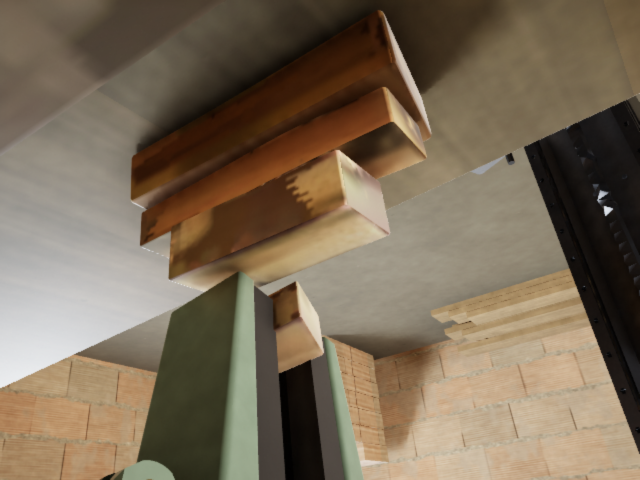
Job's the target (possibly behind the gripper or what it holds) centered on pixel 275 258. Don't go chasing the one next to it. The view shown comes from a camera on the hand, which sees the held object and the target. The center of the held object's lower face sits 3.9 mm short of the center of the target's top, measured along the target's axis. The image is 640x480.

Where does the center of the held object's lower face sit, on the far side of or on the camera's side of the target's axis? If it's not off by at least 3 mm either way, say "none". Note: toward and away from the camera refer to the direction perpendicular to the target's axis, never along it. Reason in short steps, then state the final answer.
Leading end at (274, 312), target at (275, 258)
Gap along the axis ≈ 3.9 mm
Pushed straight on, it lands at (274, 298)
Its miss has a component of 39.3 px away from the camera
Scale that way ≈ 1.83 px/mm
Offset = 39.3 / 1.83 = 21.5 mm
=> far side
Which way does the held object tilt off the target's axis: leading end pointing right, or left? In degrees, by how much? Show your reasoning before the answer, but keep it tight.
Leading end at (274, 312)
10 mm back along its center line: (277, 345)
If it were straight, that would be at (277, 352)
The difference has a component of 0.6 px right
At about 4.23 px/mm, that's 0.6 / 4.23 = 0.1 mm
Its rear end leans asin(0.1 / 10) = 1° that way, so its leading end points left
=> left, 1 deg
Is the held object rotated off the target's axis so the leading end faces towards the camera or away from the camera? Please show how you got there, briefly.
If it were straight, the held object would be seen about 68° from end-on
It's seen about 50° from end-on
Its rear end leans 68 - 50 = 18° towards the camera, so its leading end points away from the camera
=> away
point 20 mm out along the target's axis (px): (280, 348)
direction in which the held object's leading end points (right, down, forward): [-0.12, -0.66, 0.74]
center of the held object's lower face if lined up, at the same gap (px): (276, 275)
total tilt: 19 deg
